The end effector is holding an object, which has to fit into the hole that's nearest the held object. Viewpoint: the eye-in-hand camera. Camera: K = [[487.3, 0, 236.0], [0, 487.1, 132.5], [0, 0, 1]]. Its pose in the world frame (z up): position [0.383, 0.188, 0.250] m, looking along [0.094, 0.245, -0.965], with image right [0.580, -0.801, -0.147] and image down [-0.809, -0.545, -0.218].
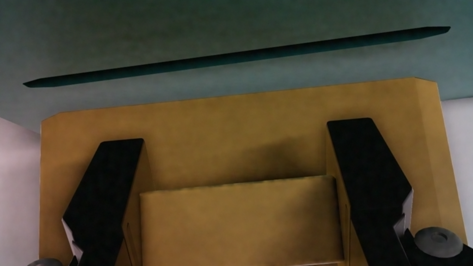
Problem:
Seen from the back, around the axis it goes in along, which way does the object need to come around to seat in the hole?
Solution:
Counterclockwise
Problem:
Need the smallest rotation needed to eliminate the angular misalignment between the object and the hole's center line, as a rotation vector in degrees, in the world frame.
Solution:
[1, -1, 0]
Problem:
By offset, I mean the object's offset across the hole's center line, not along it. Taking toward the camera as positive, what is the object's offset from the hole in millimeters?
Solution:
-7.7 mm
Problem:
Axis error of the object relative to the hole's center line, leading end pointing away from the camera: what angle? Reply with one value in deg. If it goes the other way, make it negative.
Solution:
+1
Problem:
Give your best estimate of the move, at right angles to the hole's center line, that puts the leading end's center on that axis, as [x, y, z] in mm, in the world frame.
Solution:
[0.2, -0.2, 7.7]
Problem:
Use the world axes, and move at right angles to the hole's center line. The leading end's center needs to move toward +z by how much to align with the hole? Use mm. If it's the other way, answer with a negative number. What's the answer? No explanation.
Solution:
+7.7
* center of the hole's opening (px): (227, 59)
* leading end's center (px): (234, 97)
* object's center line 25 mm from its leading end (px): (246, 239)
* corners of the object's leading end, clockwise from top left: (39, 113), (436, 73), (429, 81), (48, 119)
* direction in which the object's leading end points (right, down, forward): [-0.08, -0.97, 0.25]
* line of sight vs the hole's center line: 68°
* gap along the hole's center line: 4.4 mm
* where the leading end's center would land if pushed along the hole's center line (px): (232, 74)
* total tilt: 1°
